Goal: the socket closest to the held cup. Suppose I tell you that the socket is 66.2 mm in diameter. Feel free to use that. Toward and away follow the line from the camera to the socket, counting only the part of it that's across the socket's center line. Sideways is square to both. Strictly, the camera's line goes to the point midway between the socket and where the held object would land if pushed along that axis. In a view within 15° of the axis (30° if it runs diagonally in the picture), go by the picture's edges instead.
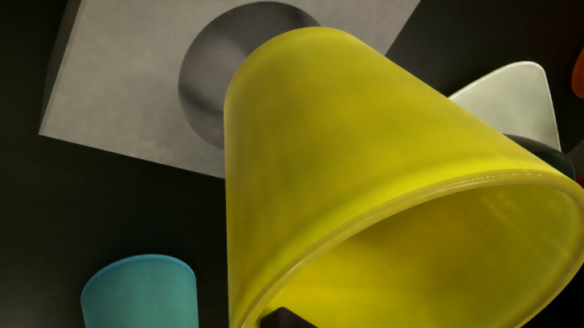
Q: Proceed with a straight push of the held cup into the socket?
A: No. Tilt the held cup's rear end 5.9 deg right, pivoting on its leading end. Move the held cup 8.7 mm left and 5.0 mm away from the camera. Then slide it straight in.
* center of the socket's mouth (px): [261, 85]
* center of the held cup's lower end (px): [303, 103]
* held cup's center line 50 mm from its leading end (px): [359, 205]
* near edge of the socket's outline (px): [212, 20]
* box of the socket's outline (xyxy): [178, 1, 335, 153]
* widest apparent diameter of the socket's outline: 165 px
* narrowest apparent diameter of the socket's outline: 144 px
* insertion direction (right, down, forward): [-0.36, -0.59, 0.72]
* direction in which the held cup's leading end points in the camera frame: [-0.28, -0.65, 0.71]
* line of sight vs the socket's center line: 31.4 deg
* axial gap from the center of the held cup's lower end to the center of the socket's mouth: 33.4 mm
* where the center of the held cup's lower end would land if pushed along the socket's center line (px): [272, 63]
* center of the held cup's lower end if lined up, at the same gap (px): [290, 127]
